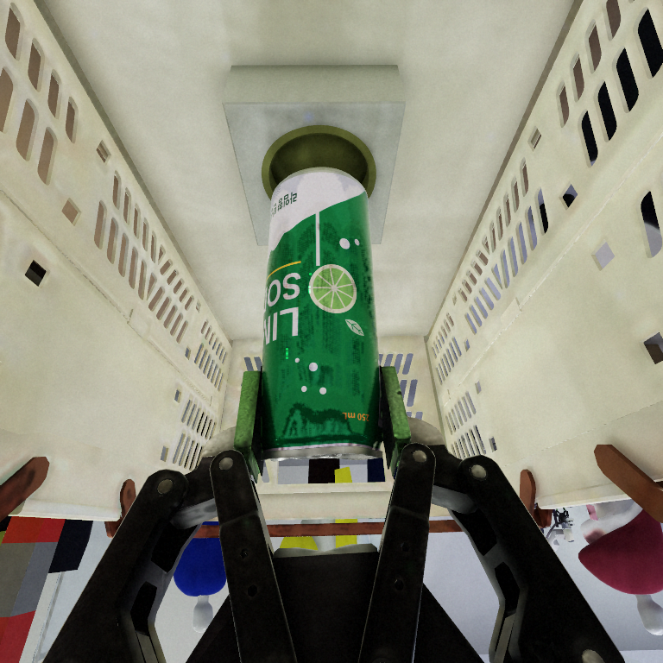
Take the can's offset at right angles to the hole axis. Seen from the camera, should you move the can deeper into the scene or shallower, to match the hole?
Shallower

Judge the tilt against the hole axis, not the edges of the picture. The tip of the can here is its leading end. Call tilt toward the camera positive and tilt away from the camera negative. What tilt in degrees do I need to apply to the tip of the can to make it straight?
-10°

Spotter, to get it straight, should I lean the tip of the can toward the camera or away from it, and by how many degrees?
Away from the camera, 10°

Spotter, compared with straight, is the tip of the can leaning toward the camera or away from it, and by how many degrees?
Toward the camera, 10°
